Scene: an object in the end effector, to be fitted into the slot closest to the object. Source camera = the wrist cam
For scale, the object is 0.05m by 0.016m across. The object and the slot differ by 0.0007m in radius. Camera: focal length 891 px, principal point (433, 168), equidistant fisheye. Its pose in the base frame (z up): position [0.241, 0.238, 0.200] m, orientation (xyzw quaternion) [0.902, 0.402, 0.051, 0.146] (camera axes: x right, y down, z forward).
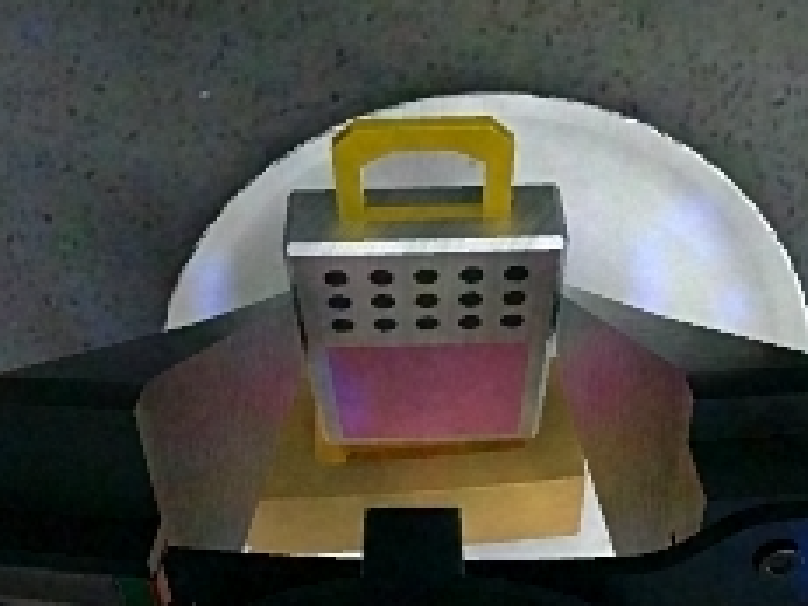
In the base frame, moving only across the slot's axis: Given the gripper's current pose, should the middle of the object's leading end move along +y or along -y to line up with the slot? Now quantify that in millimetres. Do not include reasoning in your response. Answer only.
-y, 2 mm

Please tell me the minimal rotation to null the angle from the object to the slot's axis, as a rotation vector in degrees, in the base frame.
[7, 4, 5]

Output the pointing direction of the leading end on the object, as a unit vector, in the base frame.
[0.67, -0.61, -0.44]

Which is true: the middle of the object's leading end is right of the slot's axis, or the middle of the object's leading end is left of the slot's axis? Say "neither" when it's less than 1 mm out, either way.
right

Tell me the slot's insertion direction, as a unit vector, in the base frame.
[0.68, -0.48, -0.55]

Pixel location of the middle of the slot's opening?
(420, 424)

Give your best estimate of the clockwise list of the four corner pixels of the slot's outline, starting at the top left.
(316, 399), (523, 382), (529, 448), (315, 464)

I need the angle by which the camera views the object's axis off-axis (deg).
30°

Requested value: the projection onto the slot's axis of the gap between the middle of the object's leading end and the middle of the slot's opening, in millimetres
5 mm

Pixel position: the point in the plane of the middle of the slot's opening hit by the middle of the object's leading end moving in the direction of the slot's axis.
(432, 423)
